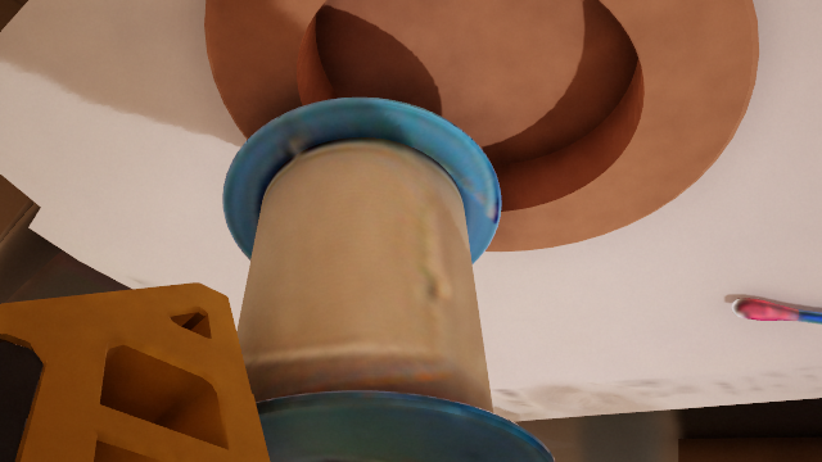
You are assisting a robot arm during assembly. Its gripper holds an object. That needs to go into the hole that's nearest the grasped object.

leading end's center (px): (364, 213)
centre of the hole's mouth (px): (463, 110)
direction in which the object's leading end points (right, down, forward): [-0.04, -0.70, 0.71]
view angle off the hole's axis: 44°
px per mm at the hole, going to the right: 5.6
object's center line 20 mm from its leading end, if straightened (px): (342, 300)
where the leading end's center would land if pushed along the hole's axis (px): (373, 175)
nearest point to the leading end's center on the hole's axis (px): (457, 151)
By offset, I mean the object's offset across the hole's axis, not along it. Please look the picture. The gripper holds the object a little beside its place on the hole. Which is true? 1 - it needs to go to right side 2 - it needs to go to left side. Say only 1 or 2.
1
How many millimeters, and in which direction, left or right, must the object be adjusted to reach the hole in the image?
14.4 mm, right
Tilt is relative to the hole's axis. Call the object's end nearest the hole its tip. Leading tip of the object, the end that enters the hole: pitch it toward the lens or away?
Toward the lens
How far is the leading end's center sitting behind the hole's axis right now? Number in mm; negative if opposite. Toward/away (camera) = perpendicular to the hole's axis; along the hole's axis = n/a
23.6
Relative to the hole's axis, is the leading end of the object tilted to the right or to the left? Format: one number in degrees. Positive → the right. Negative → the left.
-9
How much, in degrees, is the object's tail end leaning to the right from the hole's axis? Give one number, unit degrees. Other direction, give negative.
9
